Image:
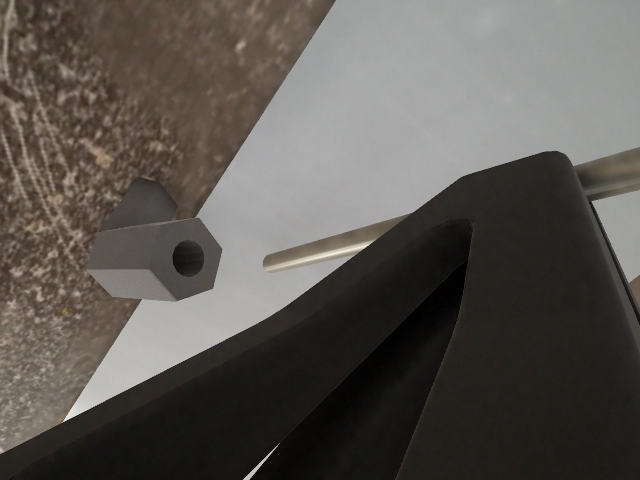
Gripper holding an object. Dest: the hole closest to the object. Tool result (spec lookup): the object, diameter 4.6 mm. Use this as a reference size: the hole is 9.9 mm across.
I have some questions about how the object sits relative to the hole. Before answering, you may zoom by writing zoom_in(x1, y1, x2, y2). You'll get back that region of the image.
zoom_in(160, 140, 410, 390)
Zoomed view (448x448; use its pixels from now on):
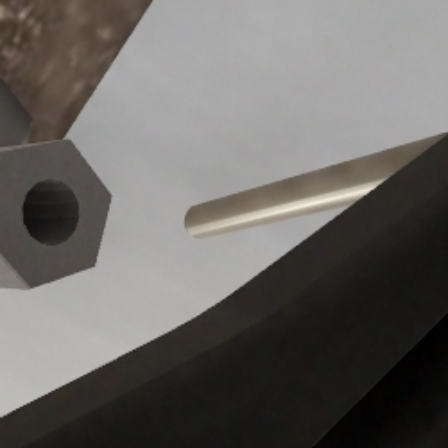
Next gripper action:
Swing the object's rear end 8 degrees toward the bottom of the picture and 11 degrees away from the viewer, pivoting on its leading end. Shift the object 2 mm toward the top of the picture and 4 mm toward the viewer. Then guide it straight in.
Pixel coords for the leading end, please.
[195, 223]
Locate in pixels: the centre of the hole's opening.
[51, 212]
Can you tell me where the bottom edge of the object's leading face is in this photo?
[197, 240]
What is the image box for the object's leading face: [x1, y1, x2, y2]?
[180, 205, 210, 240]
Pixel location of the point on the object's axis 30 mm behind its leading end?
[357, 181]
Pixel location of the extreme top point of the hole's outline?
[51, 178]
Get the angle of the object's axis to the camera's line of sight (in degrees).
34 degrees
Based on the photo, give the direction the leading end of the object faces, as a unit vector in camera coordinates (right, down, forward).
[-0.64, 0.18, 0.75]
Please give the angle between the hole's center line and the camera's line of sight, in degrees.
34 degrees
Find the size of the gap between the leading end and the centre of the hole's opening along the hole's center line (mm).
27 mm
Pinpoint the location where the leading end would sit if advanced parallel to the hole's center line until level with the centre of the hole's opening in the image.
[72, 224]
